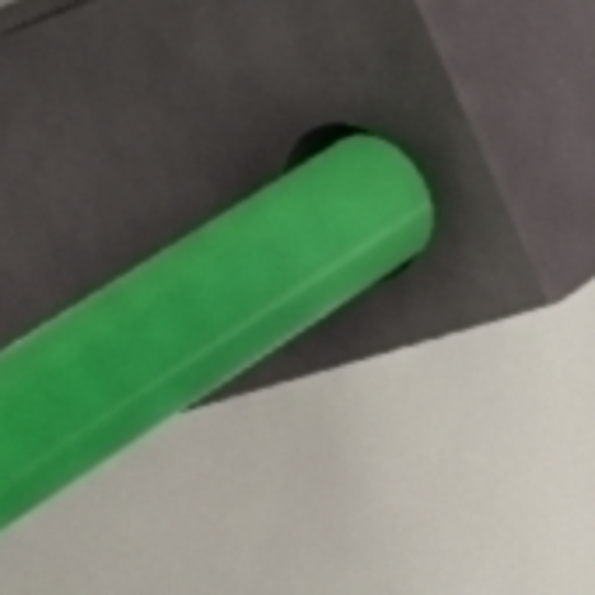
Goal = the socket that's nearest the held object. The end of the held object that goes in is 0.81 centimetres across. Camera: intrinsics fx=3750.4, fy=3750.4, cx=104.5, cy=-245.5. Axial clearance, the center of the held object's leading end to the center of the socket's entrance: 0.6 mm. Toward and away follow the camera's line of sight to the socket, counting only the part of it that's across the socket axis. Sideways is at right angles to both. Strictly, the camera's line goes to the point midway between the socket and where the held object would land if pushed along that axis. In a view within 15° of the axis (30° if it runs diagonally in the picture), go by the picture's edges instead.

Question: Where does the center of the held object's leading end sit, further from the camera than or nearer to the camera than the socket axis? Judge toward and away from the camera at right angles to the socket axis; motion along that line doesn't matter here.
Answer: Nearer
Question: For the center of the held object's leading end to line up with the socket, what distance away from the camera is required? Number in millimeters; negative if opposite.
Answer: +2
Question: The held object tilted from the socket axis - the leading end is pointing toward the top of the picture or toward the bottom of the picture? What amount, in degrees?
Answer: 1 deg up
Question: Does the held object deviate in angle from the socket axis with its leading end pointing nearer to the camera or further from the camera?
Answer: Nearer
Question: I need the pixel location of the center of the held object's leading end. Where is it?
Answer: (378, 197)
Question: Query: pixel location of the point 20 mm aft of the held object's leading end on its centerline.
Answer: (164, 335)
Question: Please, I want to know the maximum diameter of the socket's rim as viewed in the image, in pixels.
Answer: 170
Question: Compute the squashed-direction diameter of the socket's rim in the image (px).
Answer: 128
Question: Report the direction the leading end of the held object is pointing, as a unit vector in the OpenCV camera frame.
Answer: [0.65, -0.31, 0.69]
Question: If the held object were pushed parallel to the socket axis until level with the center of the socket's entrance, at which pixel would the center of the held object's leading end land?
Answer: (383, 193)
